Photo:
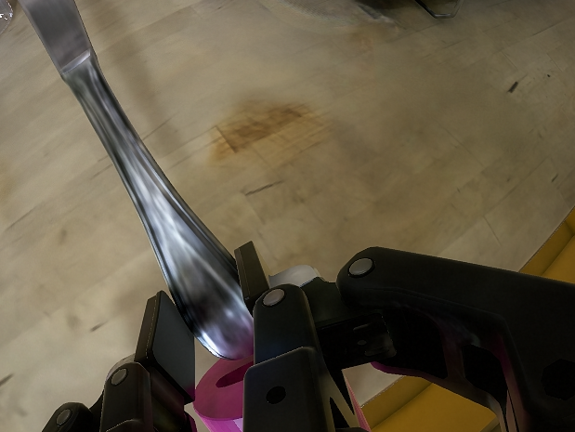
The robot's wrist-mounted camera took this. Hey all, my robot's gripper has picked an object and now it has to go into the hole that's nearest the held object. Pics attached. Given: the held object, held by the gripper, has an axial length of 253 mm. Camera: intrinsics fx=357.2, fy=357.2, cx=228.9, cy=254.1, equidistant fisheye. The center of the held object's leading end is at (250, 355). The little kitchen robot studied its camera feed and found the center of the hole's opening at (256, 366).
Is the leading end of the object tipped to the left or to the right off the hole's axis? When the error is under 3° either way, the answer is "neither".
neither
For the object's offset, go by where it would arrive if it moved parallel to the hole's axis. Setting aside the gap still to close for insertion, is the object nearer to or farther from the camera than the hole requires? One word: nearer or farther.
farther
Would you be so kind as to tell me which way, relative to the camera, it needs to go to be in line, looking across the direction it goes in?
Toward the camera
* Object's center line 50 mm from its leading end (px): (177, 235)
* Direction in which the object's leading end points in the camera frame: [0.50, 0.85, 0.15]
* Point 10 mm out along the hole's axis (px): (242, 344)
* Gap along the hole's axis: 0.0022 m
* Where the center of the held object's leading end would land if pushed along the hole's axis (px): (253, 359)
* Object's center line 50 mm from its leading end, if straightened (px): (179, 234)
